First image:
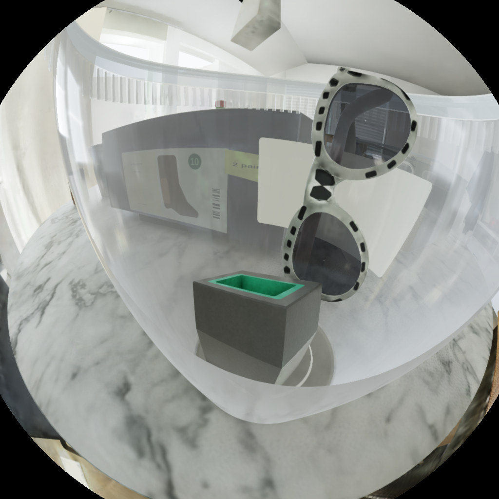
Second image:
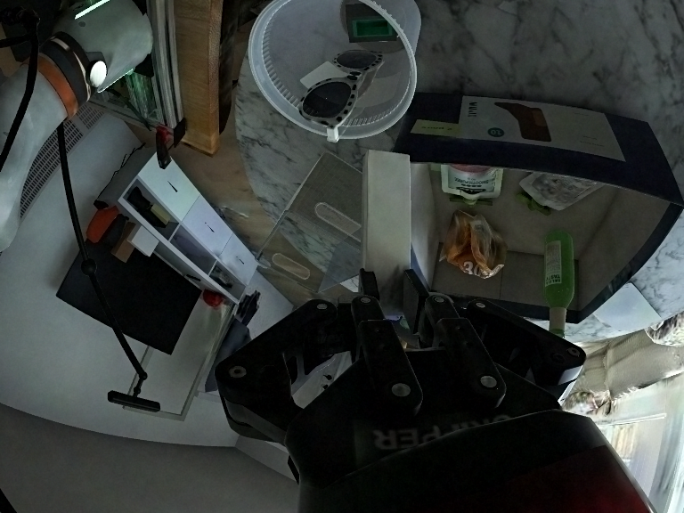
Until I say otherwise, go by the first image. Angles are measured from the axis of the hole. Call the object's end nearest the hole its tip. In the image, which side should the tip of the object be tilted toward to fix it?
Right

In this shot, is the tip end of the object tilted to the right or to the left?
It's tilted to the left.
